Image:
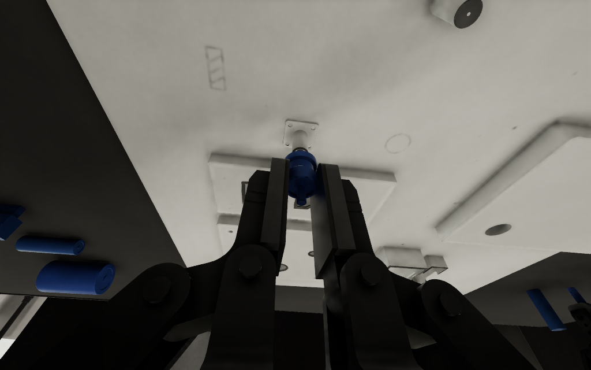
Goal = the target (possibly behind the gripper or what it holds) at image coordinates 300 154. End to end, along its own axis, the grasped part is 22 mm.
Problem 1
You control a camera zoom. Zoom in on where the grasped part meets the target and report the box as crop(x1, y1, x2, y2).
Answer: crop(220, 100, 340, 220)
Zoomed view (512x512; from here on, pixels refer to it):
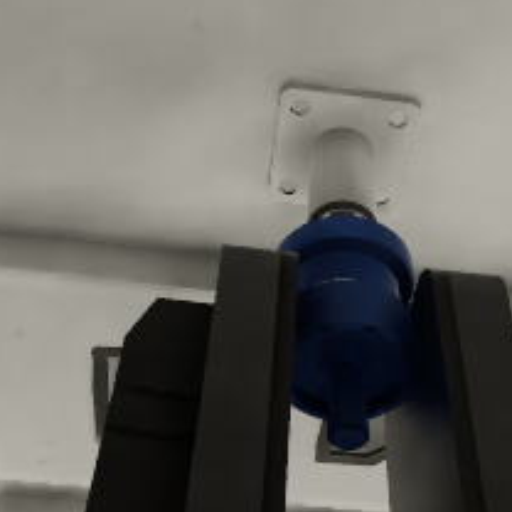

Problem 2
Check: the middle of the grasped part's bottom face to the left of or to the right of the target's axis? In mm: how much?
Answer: Left, 0.1 mm

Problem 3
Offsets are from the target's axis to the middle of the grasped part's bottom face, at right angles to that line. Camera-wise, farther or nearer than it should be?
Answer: Nearer

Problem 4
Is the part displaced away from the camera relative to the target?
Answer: No

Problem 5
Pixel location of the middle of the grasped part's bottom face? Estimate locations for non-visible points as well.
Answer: (342, 268)

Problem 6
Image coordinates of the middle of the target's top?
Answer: (342, 231)

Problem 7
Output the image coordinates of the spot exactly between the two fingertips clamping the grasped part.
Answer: (345, 383)

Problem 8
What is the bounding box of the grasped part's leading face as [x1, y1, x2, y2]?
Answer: [271, 211, 412, 319]

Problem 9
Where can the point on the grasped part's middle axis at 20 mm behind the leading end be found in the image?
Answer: (345, 418)

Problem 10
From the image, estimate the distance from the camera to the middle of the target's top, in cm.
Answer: 11.4 cm

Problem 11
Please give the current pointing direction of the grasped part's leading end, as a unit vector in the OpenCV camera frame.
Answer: [0.00, -0.72, 0.69]

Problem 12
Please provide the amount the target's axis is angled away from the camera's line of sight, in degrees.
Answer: 39.8°

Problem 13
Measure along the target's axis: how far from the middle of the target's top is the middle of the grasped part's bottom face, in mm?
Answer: 14.5 mm

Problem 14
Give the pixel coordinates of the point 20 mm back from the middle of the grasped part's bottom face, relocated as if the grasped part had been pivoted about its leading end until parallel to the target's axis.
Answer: (344, 421)

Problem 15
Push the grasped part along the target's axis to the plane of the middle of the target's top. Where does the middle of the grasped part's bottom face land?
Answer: (341, 182)

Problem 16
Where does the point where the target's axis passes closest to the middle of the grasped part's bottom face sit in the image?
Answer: (343, 318)
